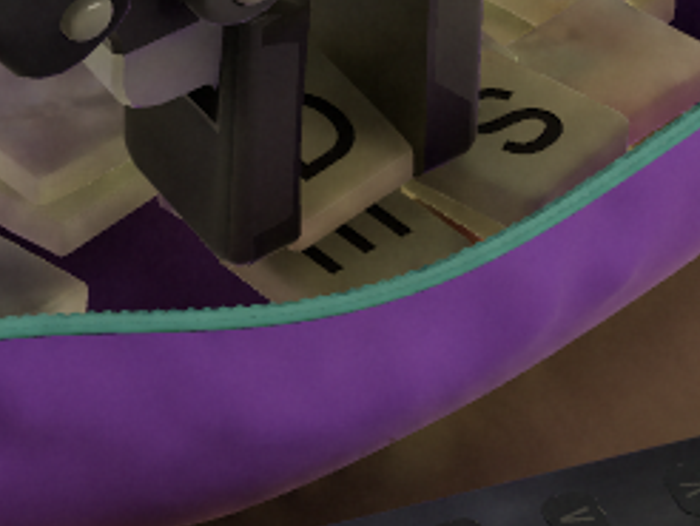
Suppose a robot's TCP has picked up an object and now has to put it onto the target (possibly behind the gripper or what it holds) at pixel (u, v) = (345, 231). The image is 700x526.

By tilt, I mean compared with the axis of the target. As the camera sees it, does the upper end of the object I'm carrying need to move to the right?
Yes

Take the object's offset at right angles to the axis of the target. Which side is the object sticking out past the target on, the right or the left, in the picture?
left

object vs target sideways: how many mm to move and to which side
4.8 mm, right

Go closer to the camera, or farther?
Closer.

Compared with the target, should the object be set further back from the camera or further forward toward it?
Further forward

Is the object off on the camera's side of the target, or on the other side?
the other side

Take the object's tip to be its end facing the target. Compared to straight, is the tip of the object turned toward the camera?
No

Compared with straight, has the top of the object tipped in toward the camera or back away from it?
It has tipped 9 degrees in toward the camera.

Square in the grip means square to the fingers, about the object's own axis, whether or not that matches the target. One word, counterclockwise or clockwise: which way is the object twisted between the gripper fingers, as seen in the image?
counterclockwise
